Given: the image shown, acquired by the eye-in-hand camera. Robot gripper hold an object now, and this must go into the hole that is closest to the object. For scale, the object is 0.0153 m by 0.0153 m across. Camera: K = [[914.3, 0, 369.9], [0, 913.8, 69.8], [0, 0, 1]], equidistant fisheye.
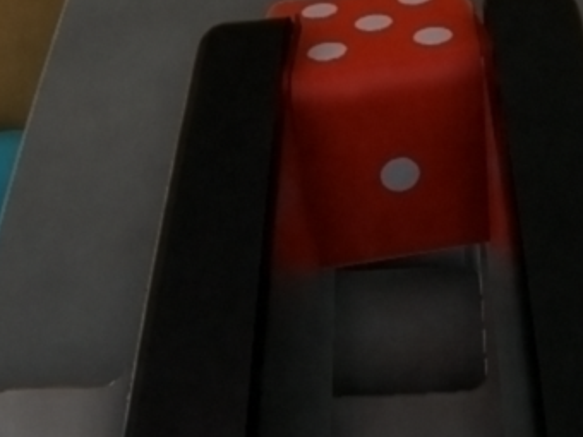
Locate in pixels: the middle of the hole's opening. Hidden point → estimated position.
(385, 305)
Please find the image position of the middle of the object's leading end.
(394, 204)
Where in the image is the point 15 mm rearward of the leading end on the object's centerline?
(373, 26)
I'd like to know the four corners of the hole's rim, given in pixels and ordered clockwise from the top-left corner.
(294, 228), (477, 217), (488, 390), (284, 398)
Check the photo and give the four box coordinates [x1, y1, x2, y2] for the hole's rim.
[284, 217, 488, 398]
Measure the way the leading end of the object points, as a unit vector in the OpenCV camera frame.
[0.10, 0.89, 0.45]
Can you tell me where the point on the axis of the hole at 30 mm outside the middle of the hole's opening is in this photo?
(336, 96)
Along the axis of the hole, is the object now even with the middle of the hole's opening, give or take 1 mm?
No
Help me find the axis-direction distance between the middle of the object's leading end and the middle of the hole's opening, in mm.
16.5 mm
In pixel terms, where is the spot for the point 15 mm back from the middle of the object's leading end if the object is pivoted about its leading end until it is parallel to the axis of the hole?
(371, 75)
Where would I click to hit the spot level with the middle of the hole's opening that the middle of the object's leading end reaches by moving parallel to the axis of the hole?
(411, 301)
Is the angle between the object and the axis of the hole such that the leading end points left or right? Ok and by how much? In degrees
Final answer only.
Left, 4°
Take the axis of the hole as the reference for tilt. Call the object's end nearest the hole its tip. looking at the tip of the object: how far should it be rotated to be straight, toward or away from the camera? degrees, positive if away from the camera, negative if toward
+21°
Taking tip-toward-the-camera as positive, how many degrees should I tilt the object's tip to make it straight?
-21 degrees
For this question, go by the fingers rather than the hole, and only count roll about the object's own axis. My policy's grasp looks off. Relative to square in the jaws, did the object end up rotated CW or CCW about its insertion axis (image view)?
CCW
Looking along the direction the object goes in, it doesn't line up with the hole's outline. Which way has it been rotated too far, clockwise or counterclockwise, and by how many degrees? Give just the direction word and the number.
counterclockwise 10
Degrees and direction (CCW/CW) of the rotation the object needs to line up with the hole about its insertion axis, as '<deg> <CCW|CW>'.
10 CW
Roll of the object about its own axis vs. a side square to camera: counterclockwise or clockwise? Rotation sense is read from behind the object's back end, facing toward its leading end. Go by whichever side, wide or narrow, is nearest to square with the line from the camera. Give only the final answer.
Counterclockwise
